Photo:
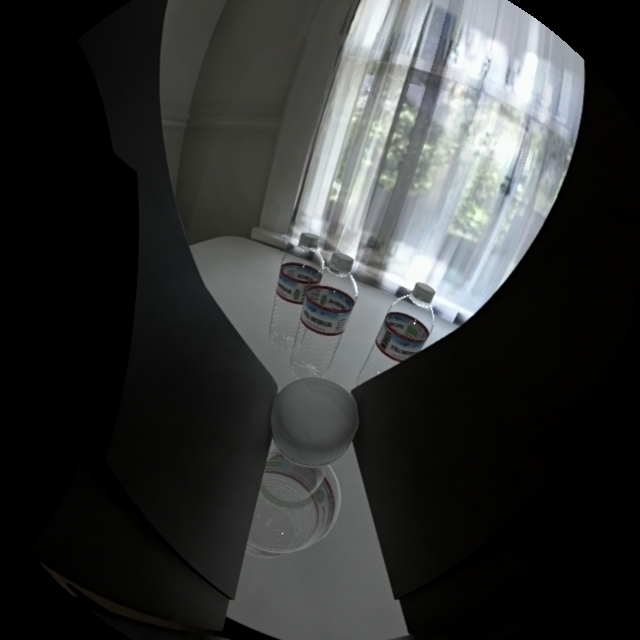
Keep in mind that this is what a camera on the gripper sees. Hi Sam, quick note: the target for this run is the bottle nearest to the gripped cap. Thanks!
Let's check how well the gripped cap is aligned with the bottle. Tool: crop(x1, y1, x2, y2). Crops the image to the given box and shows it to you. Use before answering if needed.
crop(240, 360, 410, 530)
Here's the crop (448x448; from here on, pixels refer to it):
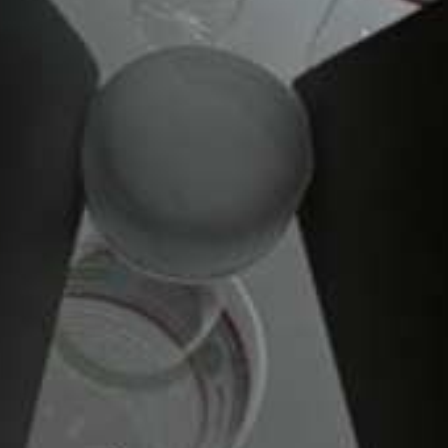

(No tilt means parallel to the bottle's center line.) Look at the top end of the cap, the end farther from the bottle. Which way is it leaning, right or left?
Left

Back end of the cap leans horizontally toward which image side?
Left

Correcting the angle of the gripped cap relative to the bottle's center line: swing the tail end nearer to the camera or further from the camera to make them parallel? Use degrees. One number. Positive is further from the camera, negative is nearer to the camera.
9

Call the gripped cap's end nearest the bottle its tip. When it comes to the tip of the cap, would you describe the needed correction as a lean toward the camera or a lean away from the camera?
Toward

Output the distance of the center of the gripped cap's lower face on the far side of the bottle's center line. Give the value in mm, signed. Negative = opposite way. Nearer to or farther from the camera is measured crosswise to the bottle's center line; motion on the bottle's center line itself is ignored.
7.4

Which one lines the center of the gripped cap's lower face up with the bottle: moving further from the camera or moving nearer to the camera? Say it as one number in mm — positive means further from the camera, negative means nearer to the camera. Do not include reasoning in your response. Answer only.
-7.4

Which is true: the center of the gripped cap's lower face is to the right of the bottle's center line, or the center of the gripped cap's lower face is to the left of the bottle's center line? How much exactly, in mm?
right, 0.2 mm

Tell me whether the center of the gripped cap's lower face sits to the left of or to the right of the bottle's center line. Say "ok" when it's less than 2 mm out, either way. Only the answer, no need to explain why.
ok

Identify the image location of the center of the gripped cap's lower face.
(190, 184)

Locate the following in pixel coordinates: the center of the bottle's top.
(132, 305)

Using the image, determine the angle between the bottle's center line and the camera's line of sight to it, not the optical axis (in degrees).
23°

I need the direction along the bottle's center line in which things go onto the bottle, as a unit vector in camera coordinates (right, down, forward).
[-0.25, 0.81, 0.53]

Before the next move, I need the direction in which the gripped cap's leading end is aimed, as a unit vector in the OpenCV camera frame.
[-0.10, 0.76, 0.64]

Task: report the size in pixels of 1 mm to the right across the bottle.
6.2

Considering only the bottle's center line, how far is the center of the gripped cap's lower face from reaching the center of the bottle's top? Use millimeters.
29.9 mm

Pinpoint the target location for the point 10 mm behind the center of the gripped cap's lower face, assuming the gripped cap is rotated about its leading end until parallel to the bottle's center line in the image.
(209, 144)

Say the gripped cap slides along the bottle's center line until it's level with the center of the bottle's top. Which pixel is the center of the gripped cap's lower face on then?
(150, 271)
